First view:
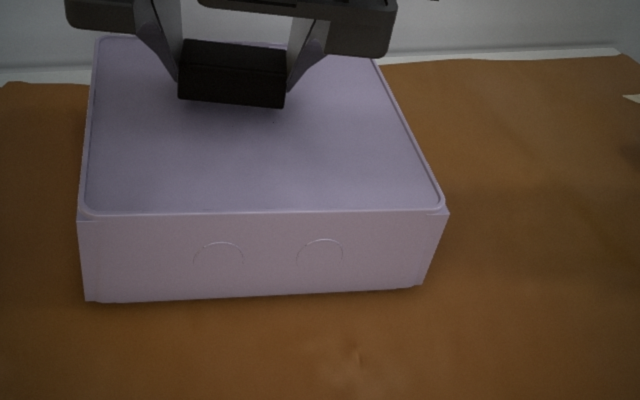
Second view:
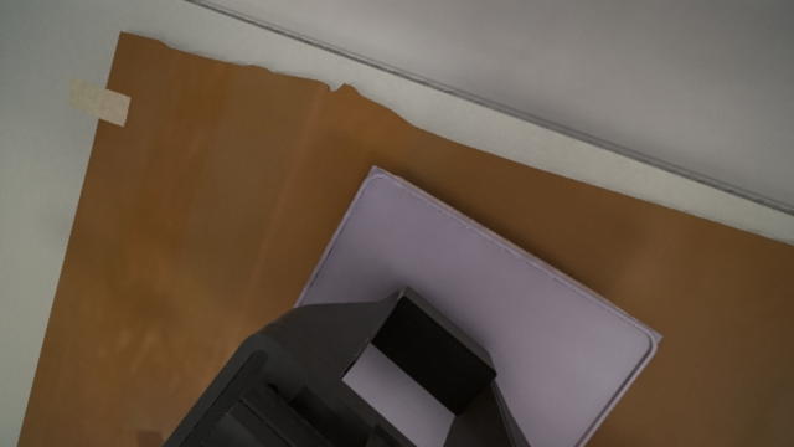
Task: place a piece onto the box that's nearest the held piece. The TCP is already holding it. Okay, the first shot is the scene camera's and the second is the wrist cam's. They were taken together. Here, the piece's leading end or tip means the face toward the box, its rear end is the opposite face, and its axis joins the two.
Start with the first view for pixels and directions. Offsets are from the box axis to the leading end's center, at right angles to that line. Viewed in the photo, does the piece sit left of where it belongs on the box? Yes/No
Yes
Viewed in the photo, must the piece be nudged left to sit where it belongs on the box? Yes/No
No
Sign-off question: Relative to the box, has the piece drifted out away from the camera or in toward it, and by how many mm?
Out away from the camera, 12.2 mm
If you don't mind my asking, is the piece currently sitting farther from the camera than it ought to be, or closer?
farther
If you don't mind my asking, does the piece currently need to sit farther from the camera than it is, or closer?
closer
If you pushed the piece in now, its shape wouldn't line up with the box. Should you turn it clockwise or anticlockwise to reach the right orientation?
Turn it anticlockwise.
